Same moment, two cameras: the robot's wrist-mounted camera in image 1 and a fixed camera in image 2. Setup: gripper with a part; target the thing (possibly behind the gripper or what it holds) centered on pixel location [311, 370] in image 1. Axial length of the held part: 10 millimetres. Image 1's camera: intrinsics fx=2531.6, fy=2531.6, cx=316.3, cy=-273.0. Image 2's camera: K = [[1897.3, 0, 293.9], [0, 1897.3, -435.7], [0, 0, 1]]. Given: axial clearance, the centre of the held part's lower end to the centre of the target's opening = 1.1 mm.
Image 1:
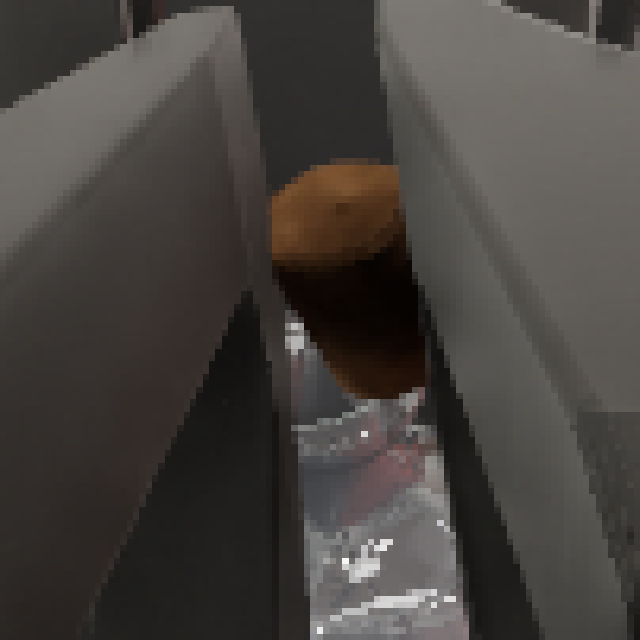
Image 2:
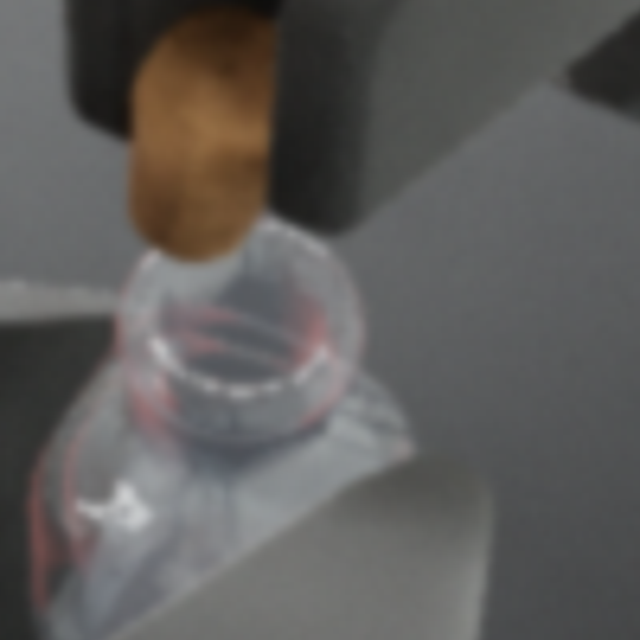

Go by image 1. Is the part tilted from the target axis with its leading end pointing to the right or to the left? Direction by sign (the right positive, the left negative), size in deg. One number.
12

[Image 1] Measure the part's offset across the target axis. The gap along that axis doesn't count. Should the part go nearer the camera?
No

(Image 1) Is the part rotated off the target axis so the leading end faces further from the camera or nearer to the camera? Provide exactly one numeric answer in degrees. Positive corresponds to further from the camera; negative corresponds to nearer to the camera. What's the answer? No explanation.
2

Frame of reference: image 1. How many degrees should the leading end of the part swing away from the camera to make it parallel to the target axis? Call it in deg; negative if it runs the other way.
-2

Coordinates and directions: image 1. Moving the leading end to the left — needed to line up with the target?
Yes

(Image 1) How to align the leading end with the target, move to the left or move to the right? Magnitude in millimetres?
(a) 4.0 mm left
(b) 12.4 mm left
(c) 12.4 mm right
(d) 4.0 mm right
a
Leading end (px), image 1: (396, 368)
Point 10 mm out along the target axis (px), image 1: (289, 197)
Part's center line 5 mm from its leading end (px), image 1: (363, 289)
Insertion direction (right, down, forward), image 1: [0.10, 0.90, 0.43]
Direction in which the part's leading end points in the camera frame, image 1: [0.31, 0.84, 0.45]
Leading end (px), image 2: (184, 217)
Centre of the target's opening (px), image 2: (242, 307)
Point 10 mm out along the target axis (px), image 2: (252, 141)
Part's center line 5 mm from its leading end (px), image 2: (211, 146)
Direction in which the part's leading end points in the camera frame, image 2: [-0.26, 0.79, 0.56]
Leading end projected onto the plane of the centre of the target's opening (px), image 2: (183, 235)
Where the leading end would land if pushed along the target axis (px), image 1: (398, 388)

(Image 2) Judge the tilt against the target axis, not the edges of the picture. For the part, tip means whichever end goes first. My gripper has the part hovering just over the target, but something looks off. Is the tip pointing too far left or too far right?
Too far left.
